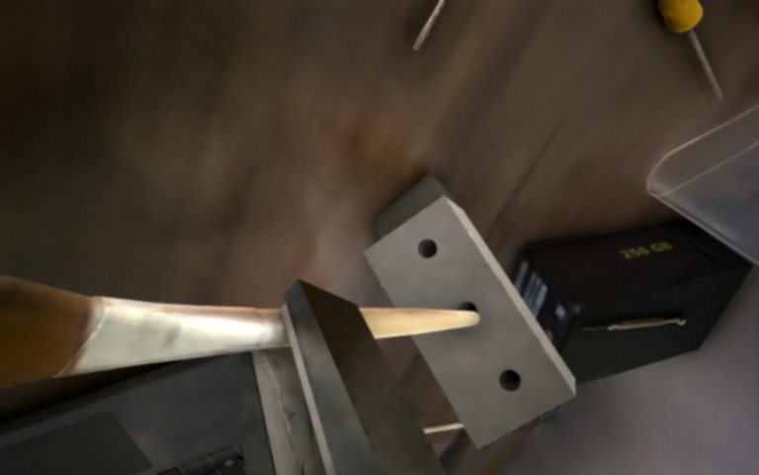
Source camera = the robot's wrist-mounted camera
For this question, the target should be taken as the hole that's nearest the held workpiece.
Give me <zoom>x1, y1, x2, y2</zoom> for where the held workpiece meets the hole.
<zoom>410, 270, 510, 370</zoom>
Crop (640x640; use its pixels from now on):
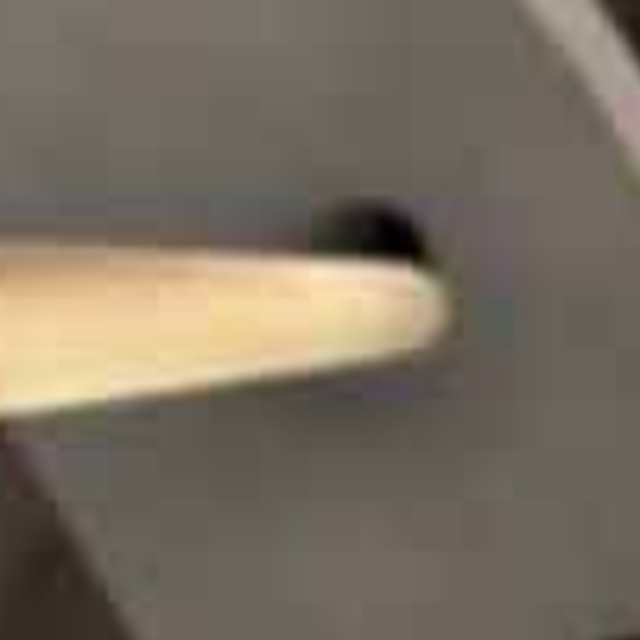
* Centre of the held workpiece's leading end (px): (412, 308)
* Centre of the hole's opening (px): (363, 266)
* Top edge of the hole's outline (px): (362, 200)
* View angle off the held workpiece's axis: 18°
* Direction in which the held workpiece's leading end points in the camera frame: [0.47, 0.12, 0.87]
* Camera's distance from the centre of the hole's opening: 21.5 cm
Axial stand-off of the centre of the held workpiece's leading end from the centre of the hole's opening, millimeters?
Can't tell exactly from nearly end-on: roughly 0 to 20 mm. A look from the side would settle it.
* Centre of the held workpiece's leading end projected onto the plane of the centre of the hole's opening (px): (431, 303)
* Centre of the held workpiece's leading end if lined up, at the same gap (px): (342, 270)
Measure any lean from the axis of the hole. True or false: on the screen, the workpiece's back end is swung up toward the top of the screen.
True
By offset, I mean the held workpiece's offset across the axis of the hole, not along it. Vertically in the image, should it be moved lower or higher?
Higher
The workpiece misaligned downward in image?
Yes
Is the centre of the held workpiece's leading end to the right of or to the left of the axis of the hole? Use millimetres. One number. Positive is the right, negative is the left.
4.3
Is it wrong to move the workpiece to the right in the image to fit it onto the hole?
Yes
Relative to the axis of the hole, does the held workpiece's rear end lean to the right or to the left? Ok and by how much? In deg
Left, 8°
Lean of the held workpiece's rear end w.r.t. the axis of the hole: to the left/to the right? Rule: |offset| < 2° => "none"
Left
